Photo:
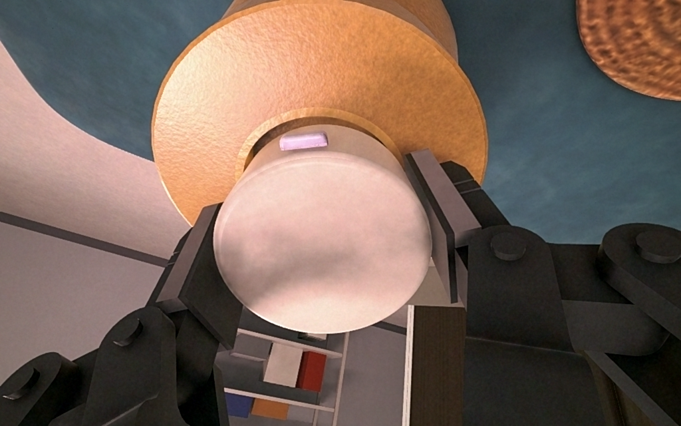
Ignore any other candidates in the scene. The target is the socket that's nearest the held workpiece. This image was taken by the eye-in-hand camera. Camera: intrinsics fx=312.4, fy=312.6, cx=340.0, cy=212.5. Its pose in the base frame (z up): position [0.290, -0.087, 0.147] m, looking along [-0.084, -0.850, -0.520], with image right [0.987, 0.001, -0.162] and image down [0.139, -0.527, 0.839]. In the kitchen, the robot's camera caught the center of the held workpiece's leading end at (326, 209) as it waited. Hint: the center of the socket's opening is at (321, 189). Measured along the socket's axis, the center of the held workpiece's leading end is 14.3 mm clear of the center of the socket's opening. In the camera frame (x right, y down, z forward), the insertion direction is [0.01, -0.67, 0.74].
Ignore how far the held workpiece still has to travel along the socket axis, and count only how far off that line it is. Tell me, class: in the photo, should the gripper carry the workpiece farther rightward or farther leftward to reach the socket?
It should carry it farther leftward.

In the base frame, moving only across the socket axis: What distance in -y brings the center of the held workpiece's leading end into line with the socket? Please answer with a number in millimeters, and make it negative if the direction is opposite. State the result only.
2.6

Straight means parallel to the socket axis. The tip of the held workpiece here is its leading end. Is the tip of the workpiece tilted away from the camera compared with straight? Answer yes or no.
yes

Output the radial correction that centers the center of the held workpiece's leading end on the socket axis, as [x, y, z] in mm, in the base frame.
[-2.2, -2.6, 1.1]

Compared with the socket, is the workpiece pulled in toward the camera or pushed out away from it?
Pulled in

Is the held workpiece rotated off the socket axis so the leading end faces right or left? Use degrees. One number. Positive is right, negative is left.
0

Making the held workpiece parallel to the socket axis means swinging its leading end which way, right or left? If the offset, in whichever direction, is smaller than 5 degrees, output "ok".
ok

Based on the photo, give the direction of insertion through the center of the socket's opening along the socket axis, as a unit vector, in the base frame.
[-0.15, -0.28, -0.95]

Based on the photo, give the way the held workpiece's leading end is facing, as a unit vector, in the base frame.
[-0.16, -0.49, -0.86]
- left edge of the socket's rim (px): (243, 182)
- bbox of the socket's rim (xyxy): [243, 116, 398, 241]
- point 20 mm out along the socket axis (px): (318, 228)
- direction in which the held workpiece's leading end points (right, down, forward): [-0.02, -0.48, 0.88]
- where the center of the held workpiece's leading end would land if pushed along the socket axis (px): (327, 183)
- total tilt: 14 degrees
